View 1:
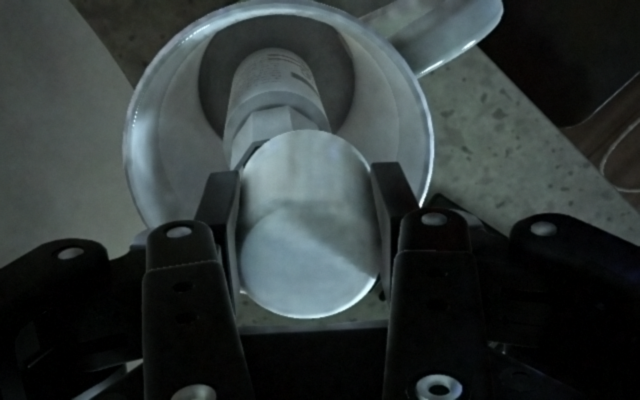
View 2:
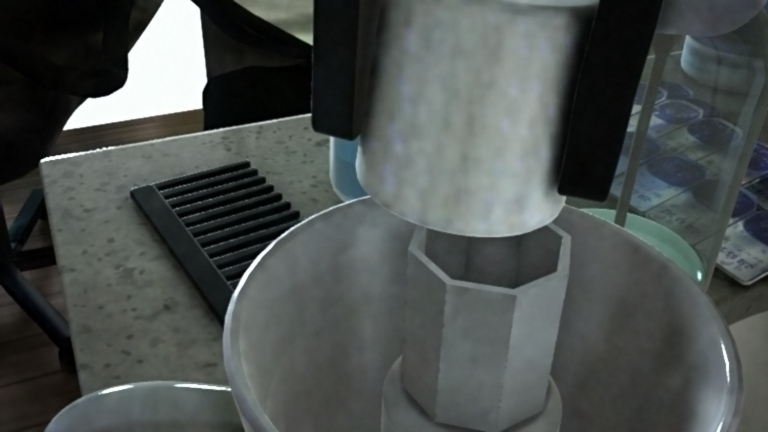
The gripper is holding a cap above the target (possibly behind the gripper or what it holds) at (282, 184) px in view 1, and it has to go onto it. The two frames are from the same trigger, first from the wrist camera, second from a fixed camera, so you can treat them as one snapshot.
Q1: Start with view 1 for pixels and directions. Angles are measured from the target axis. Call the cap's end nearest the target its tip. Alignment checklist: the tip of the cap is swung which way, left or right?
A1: right

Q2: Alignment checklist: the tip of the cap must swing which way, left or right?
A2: left

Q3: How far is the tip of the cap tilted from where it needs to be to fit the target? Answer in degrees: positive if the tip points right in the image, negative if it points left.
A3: +4°

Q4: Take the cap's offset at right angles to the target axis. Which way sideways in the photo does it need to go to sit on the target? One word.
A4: left

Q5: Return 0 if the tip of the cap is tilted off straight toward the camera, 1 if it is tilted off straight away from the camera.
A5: 0

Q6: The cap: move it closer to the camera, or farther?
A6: Farther
